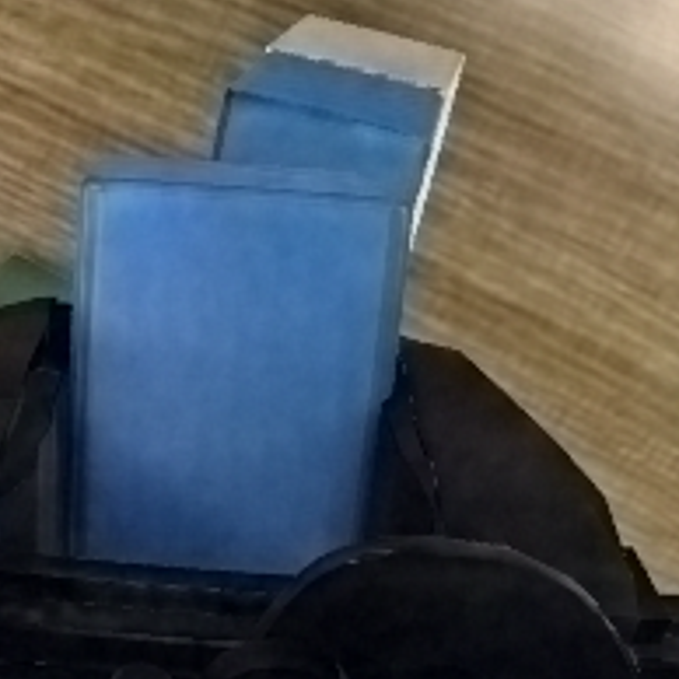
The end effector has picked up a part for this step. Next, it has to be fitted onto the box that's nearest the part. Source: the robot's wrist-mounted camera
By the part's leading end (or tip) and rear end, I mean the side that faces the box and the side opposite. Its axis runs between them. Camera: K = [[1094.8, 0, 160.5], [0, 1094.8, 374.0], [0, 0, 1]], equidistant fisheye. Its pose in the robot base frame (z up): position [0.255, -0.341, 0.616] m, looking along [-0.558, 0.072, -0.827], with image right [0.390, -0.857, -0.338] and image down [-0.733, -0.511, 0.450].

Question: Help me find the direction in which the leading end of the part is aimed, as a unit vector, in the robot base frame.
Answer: [-0.32, 0.18, -0.93]
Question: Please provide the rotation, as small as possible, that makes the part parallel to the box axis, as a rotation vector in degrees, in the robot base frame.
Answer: [-10, -19, 0]
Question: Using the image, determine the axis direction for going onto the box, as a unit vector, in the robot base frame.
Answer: [0.00, 0.00, -1.00]
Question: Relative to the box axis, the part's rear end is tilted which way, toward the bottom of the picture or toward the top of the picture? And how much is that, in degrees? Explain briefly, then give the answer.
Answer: Leading end at (211, 414)
20 mm back along its center line: (211, 476)
If it were straight, that would be at (153, 507)
The difference has a component of 34.6 px toward the top of the picture
At about 8.01 px/mm, that's 34.6 / 8.01 = 4.3 mm
Its rear end leans asin(4.3 / 20) = 12° that way, so its leading end points toward the bottom of the picture
Final answer: up, 12°
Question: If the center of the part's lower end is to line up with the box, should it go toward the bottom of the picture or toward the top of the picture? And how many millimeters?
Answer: up, 0.3 mm
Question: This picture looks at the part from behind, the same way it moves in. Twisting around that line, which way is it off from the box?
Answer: Counterclockwise.
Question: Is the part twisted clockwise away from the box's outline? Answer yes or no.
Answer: No
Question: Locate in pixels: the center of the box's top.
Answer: (277, 307)
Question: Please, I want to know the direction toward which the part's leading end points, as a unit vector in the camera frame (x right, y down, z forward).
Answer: [0.04, -0.28, 0.96]
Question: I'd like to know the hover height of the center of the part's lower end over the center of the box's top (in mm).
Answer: 31.2 mm
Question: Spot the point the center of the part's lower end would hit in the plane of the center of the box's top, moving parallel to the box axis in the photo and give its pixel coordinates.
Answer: (276, 309)
